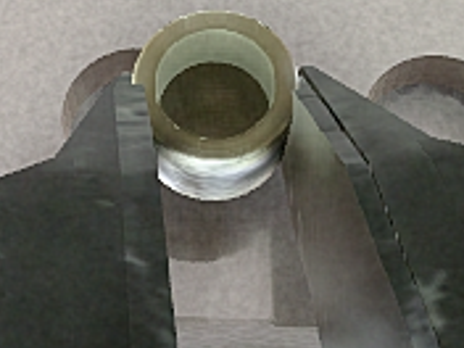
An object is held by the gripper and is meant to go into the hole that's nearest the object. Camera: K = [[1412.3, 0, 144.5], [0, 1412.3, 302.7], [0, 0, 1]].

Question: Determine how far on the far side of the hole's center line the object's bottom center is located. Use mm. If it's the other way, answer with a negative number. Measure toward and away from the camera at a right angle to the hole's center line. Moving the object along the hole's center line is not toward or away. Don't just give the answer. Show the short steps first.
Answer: Bottom at (212, 135), hole at (135, 116)
Gap along the axis ≈ 9.5 mm
Pushed straight in, it lands at (213, 171)
Its miss has a component of 60.9 px toward the camera
Scale that way ≈ 8.97 px/mm
Offset = 60.9 / 8.97 = 6.8 mm
Answer: -6.8
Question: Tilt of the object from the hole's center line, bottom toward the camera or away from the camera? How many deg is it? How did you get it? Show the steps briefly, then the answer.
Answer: Bottom at (212, 135)
10 mm back along its center line: (215, 91)
If it were straight, that would be at (212, 93)
The difference has a component of 1.9 px away from the camera
At about 10.26 px/mm, that's 1.9 / 10.26 = 0.2 mm
Its top leans asin(0.2 / 10) = 1° that way, so its bottom points toward the camera
Answer: toward, 1°
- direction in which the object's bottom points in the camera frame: [0.03, 0.29, 0.96]
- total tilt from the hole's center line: 2°
